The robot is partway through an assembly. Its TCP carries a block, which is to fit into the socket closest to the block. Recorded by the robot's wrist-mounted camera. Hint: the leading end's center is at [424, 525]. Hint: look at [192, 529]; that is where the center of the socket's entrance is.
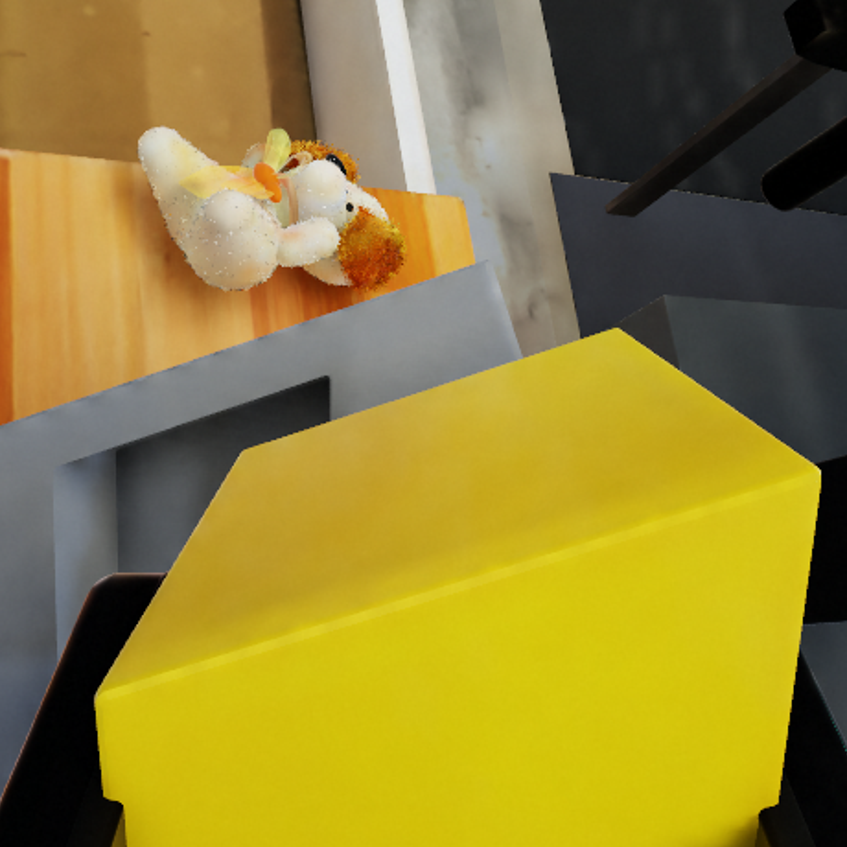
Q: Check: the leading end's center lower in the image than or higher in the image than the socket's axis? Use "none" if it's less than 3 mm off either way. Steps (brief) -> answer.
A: Leading end at [424, 525], socket at [192, 529]
Gap along the axis ≈ 27.8 mm
Pushed straight in, it lands at [420, 475]
Its miss has a component of 53.5 px up in the image
Scale that way ≈ 7.31 px/mm
Offset = 53.5 / 7.31 = 7.3 mm
Final answer: Higher
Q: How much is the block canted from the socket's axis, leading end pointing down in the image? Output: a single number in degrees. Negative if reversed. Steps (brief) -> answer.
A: Leading end at [424, 525]
30 mm back along its center line: [434, 708]
If it were straight, that would be at [434, 636]
The difference has a component of 75.4 px down in the image
At about 14.81 px/mm, that's 75.4 / 14.81 = 5.1 mm
Its rear end leans asin(5.1 / 30) = 10° that way, so its leading end points up in the image
Final answer: -10
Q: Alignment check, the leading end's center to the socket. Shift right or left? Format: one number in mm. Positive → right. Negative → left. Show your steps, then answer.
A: Leading end at [424, 525], socket at [192, 529]
Gap along the axis ≈ 27.8 mm
Pushed straight in, it lands at [420, 475]
Its miss has a component of 228.7 px right
Scale that way ≈ 7.4 px/mm
Offset = 228.7 / 7.4 = 30.9 mm
Final answer: -30.9
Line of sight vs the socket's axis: 20 degrees
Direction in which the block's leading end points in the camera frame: [0.00, -0.24, 0.97]
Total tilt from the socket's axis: 10 degrees
